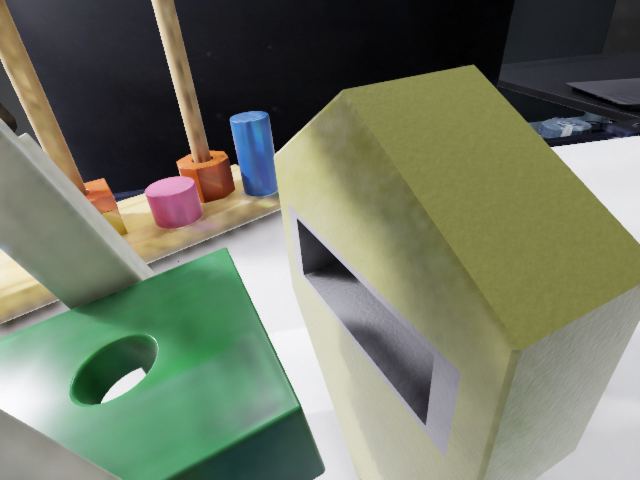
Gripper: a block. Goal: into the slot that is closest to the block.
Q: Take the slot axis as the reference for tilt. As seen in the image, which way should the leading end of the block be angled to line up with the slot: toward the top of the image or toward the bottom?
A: bottom
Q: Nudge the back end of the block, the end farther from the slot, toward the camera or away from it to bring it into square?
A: Toward the camera
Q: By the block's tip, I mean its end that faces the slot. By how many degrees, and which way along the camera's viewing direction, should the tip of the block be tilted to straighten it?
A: 7° away from the camera
